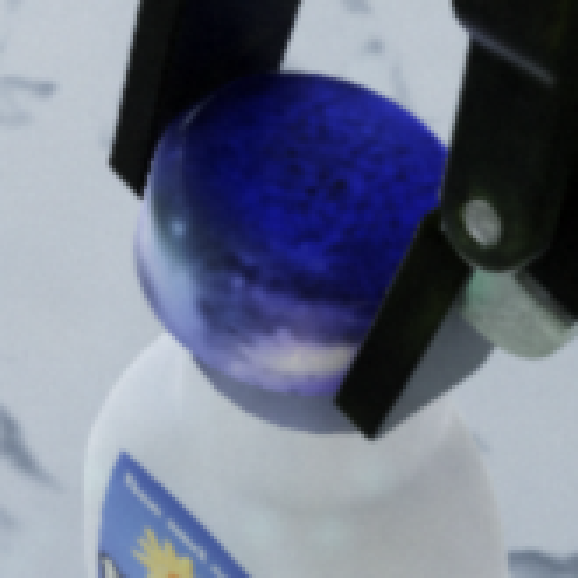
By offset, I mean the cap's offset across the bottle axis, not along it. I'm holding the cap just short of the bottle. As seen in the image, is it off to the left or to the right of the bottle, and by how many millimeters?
To the left, 5.4 mm

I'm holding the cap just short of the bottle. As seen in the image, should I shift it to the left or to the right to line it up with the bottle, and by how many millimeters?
To the right, 5.4 mm

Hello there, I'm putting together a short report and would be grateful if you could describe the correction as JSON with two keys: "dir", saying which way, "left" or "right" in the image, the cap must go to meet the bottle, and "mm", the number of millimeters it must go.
{"dir": "right", "mm": 5.4}

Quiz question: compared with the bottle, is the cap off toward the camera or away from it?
Away from it

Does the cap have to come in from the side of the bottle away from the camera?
Yes

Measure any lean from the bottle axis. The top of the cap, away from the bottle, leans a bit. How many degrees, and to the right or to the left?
9° to the right

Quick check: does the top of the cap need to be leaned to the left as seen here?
Yes.

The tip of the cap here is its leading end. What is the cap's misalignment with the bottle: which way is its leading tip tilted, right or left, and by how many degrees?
Left, 9 degrees
